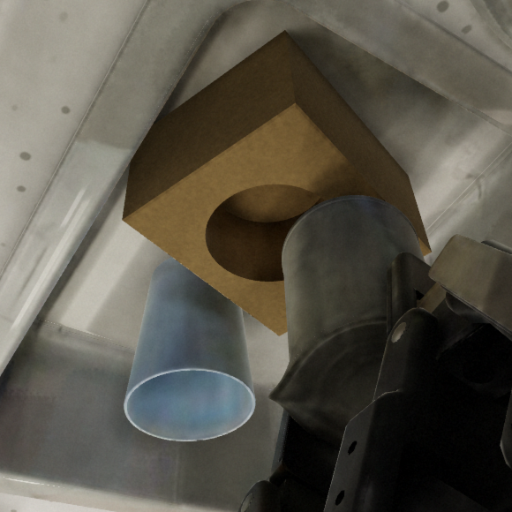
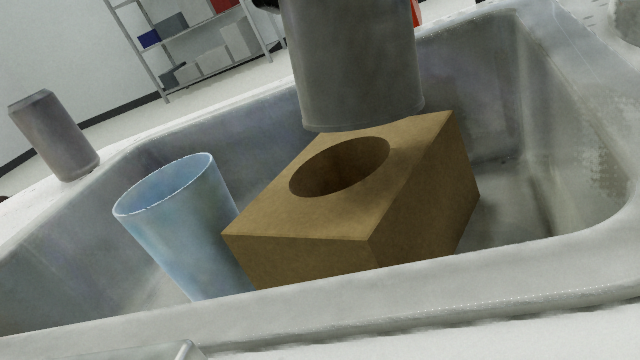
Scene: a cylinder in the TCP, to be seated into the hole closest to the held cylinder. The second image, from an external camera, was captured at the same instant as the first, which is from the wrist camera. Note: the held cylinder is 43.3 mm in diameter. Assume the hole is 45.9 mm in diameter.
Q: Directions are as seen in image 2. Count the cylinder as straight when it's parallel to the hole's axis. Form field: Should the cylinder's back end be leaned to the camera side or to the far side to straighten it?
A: The back end should be leaned 5° to the camera side.
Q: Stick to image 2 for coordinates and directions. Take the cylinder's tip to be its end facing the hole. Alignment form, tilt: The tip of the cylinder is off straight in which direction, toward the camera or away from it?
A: The tip is off straight by 5° toward the camera.
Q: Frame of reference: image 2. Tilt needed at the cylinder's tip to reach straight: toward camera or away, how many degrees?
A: Away, 5°
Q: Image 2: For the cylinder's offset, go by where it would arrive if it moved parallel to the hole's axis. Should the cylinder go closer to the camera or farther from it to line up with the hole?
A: Farther
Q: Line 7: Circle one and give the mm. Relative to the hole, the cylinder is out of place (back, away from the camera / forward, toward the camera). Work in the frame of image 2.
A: Forward, toward the camera, 19.9 mm
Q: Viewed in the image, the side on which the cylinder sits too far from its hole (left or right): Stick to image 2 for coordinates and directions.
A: Right
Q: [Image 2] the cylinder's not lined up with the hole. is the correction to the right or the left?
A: to the left
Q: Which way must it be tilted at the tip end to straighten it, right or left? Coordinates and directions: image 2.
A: right
